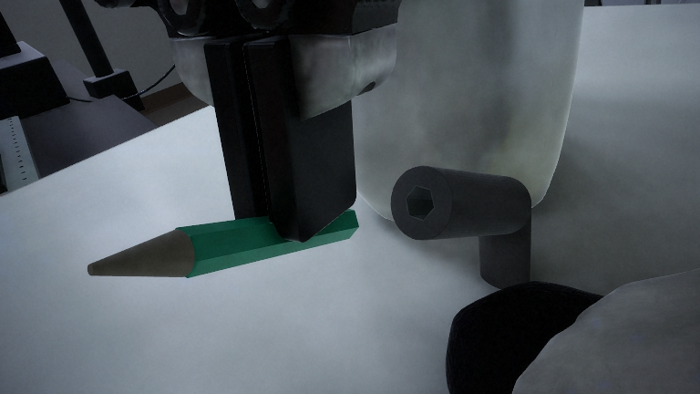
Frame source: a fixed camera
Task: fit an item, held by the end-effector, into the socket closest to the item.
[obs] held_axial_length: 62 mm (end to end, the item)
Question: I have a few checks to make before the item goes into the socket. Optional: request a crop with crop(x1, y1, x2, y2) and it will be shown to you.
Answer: crop(290, 110, 460, 280)
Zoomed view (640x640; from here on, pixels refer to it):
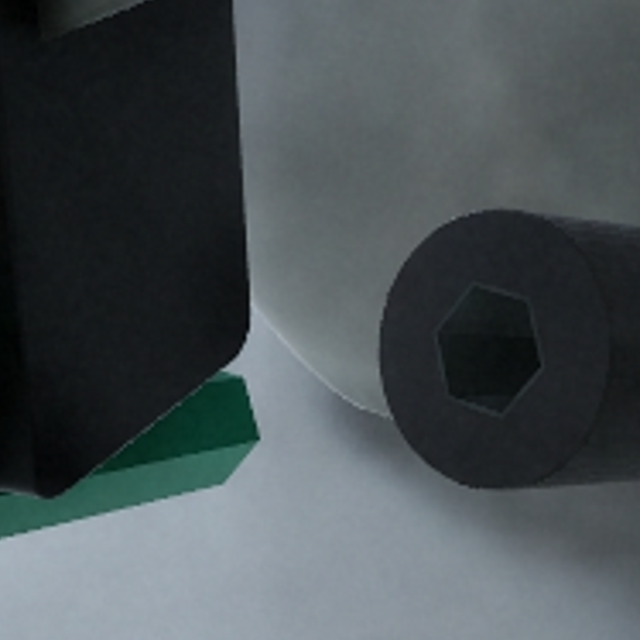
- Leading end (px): (211, 421)
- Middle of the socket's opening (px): (487, 349)
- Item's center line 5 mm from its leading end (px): (167, 429)
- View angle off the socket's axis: 35°
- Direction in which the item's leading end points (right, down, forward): [0.55, -0.06, 0.83]
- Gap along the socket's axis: 18 mm
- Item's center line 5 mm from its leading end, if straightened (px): (157, 422)
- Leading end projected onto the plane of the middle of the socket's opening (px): (381, 417)
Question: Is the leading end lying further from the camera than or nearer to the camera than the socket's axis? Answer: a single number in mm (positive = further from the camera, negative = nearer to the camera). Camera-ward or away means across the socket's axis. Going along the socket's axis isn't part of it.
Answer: 9
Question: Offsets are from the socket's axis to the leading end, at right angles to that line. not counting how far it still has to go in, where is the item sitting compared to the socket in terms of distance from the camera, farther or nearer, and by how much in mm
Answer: farther, 9 mm
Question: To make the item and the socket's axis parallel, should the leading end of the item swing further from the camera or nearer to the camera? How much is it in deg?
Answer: Nearer, 10°
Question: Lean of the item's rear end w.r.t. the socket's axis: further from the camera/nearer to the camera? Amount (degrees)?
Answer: Nearer, 10°
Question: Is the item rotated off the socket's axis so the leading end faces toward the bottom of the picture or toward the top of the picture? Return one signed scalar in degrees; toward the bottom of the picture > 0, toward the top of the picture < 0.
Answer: -5
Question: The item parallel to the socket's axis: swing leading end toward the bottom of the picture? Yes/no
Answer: Yes
